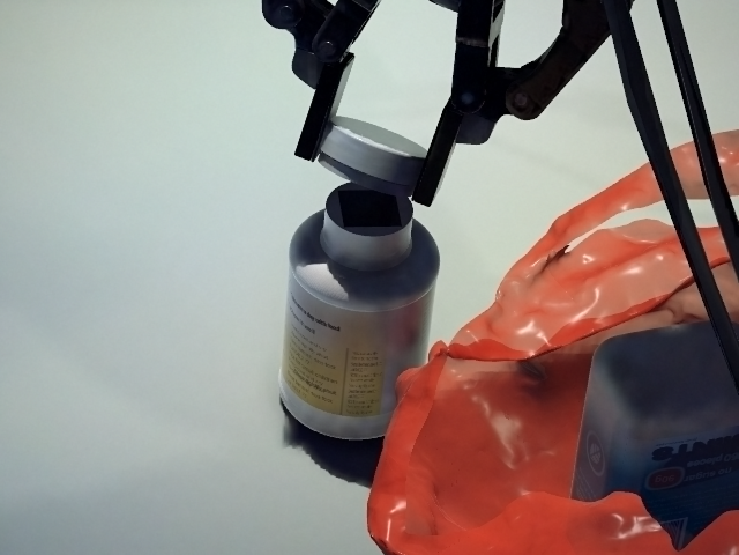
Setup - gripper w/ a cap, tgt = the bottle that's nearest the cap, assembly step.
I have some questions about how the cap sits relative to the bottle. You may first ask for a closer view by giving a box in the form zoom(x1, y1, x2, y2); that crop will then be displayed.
zoom(260, 110, 460, 310)
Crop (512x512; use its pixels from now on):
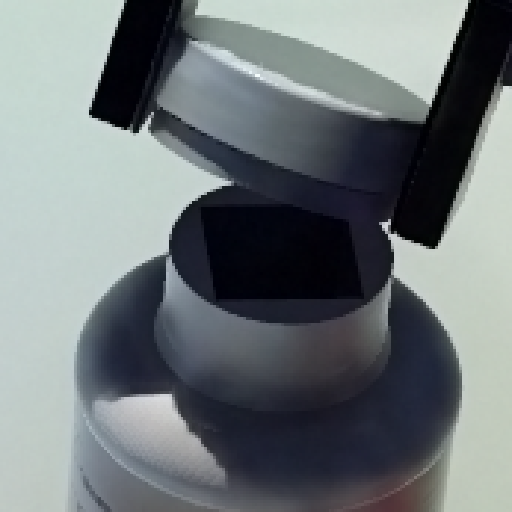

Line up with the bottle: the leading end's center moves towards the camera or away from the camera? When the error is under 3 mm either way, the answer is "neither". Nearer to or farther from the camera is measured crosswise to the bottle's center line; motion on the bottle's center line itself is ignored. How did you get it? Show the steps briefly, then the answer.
Leading end at x=269, y=171, bottle at x=281, y=251
Gap along the axis ≈ 14.8 mm
Pushed straight on, it lands at x=261, y=253
Its miss has a component of 3.9 px towards the camera
Scale that way ≈ 4.51 px/mm
Offset = 3.9 / 4.51 = 0.9 mm
Answer: neither

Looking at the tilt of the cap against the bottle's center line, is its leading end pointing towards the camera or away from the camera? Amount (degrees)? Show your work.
If it were straight, the cap would be seen about 51° from end-on
It's seen about 79° from end-on
Its top leans 79 - 51 = 28° away from the camera, so its leading end points towards the camera
Answer: towards, 28°

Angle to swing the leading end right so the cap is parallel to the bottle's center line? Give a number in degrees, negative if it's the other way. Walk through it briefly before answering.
Leading end at x=269, y=171
10 mm back along its center line: x=294, y=105
If it were straight, that would be at x=275, y=115
The difference has a component of 18.3 px right
At about 7.2 px/mm, that's 18.3 / 7.2 = 2.5 mm
Its top leans asin(2.5 / 10) = 14° that way, so its leading end points left
Answer: 14
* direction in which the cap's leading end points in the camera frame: [-0.35, 0.91, 0.22]
